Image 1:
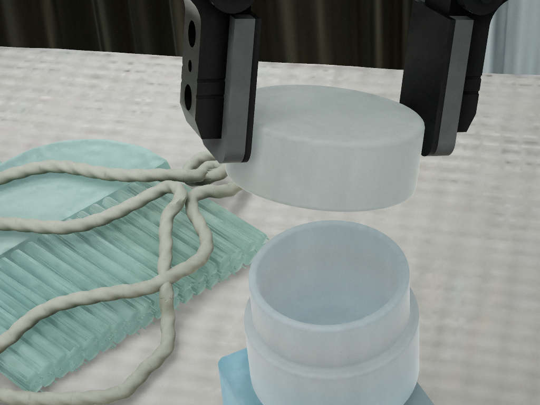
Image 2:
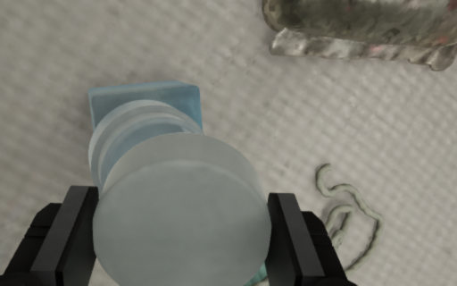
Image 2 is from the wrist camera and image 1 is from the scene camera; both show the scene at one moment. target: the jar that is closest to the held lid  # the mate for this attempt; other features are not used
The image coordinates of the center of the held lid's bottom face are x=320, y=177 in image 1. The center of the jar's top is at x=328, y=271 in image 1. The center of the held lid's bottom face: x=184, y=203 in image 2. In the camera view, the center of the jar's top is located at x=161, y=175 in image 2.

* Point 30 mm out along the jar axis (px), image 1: x=323, y=189
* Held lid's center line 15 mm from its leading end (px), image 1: x=326, y=123
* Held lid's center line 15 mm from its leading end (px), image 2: x=183, y=233
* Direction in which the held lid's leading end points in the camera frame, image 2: [-0.06, -0.44, 0.90]
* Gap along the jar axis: 34 mm
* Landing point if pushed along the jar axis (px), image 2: x=163, y=176
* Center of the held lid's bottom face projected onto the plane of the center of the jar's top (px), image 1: x=326, y=271

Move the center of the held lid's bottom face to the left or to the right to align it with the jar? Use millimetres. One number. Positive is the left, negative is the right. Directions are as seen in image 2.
1

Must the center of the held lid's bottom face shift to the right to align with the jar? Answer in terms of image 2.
No

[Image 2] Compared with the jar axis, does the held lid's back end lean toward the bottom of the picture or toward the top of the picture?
Down

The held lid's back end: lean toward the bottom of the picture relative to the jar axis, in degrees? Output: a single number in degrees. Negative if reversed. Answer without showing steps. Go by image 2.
14.5

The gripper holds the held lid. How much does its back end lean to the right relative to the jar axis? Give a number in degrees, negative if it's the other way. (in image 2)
-15.4
